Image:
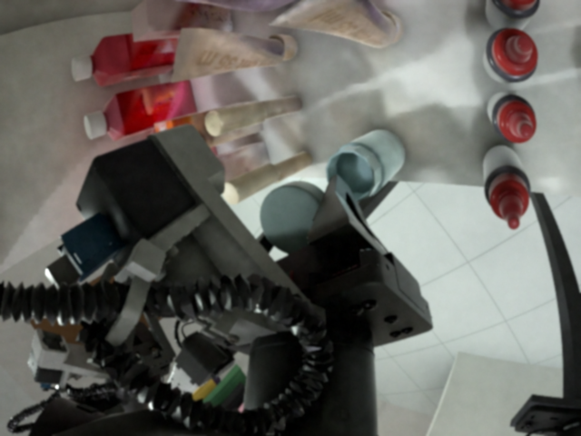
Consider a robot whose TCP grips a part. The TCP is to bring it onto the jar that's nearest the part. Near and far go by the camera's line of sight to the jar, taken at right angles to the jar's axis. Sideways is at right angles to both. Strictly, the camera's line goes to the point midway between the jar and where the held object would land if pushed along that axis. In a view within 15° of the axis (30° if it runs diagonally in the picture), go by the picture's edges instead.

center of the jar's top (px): (349, 176)
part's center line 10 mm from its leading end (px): (295, 219)
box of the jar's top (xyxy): [325, 149, 375, 201]
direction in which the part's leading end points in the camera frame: [0.41, -0.30, 0.86]
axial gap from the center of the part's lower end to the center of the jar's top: 34.3 mm
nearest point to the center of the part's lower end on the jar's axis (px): (322, 195)
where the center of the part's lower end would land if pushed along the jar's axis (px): (329, 193)
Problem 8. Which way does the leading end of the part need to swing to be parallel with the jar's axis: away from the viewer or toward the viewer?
toward
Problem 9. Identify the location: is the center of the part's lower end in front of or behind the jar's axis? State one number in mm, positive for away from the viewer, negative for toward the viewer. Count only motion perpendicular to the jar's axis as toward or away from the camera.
21.5
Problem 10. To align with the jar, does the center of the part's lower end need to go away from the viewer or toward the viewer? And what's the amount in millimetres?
21.5 mm toward
